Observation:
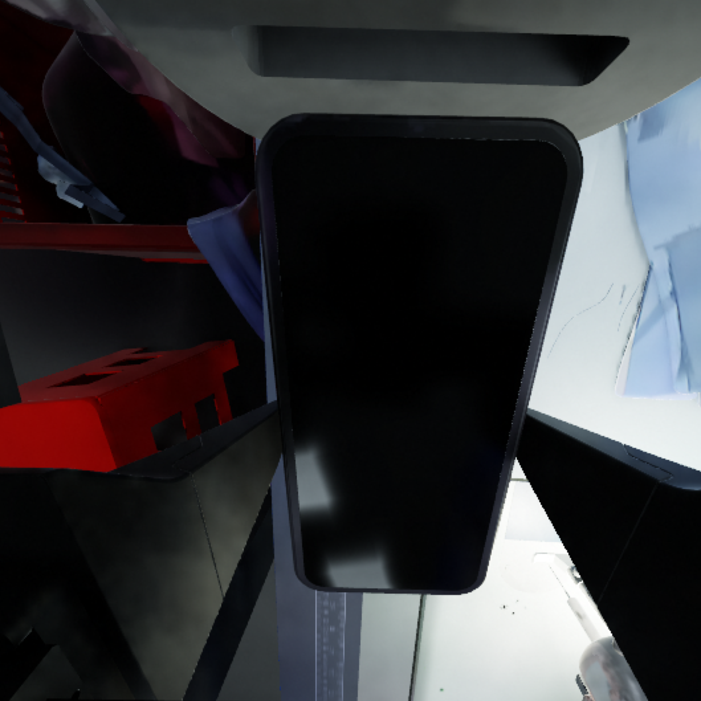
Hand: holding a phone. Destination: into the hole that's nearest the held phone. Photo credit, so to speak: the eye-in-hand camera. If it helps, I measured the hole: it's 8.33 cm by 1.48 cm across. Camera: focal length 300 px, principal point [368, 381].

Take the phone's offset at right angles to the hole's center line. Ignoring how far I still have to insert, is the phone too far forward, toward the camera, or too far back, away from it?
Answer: It's too far back.
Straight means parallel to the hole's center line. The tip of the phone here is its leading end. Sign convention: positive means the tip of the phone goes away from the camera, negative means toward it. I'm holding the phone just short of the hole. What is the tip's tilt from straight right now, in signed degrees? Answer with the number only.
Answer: -6.5
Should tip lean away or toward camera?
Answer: away
